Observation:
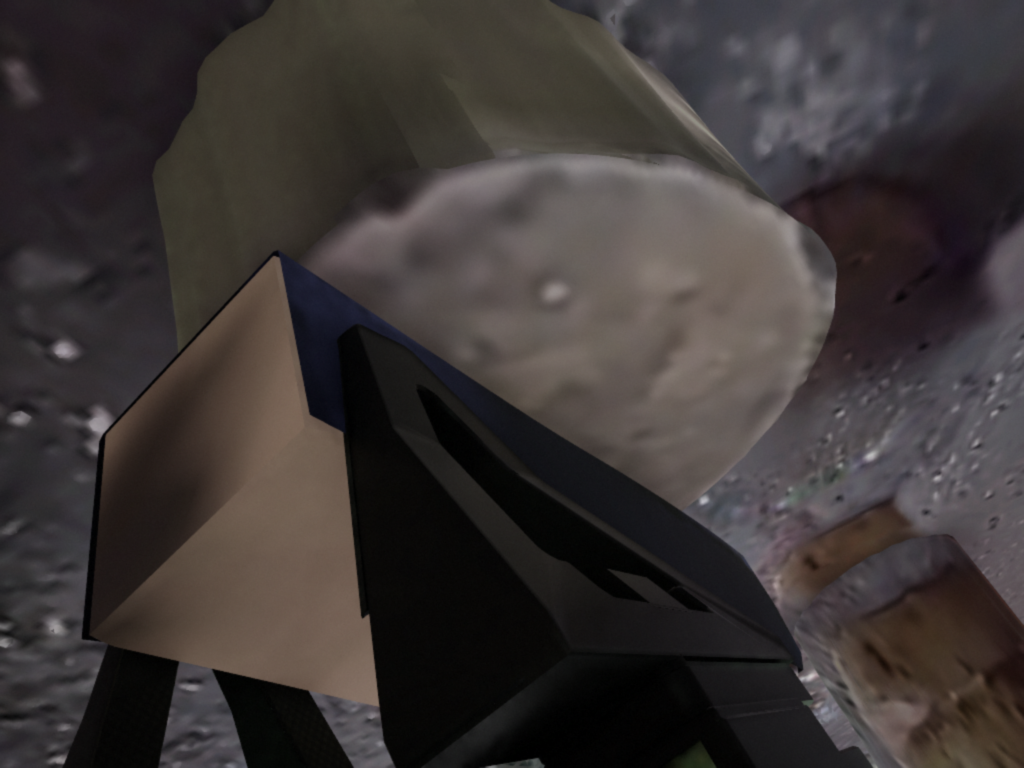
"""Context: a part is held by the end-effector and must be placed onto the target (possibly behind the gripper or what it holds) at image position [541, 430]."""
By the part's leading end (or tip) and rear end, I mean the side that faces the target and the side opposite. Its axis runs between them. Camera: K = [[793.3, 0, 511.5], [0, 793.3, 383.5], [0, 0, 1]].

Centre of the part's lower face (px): (505, 507)
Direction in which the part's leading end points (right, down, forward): [-0.31, -0.63, 0.71]
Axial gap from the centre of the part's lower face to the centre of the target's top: 15.0 mm
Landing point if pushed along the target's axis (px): (487, 462)
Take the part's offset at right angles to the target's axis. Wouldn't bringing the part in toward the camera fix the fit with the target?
Yes
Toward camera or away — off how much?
3.2 mm away from the camera.
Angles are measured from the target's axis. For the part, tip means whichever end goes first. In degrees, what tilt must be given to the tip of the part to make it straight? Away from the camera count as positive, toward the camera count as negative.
-7°
